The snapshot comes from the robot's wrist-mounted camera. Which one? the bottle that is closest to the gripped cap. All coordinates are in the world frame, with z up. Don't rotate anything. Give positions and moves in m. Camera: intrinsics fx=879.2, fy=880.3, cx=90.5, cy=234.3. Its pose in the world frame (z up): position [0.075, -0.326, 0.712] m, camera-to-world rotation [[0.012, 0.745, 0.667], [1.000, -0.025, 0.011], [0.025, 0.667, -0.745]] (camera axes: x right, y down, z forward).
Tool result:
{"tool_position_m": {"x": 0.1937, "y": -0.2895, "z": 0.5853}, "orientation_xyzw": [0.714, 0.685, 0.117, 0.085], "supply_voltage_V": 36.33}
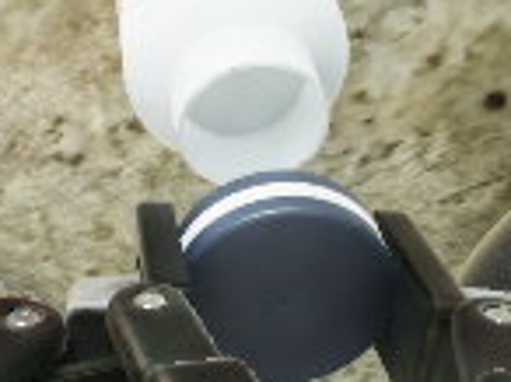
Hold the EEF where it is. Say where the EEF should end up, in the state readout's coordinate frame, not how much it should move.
{"x": 0.1937, "y": -0.2895, "z": 0.5853}
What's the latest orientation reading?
[0.714, 0.685, 0.117, 0.085]
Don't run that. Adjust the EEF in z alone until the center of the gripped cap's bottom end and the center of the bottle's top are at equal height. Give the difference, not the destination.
{"x": 0.0000, "y": 0.0000, "z": -0.0285}
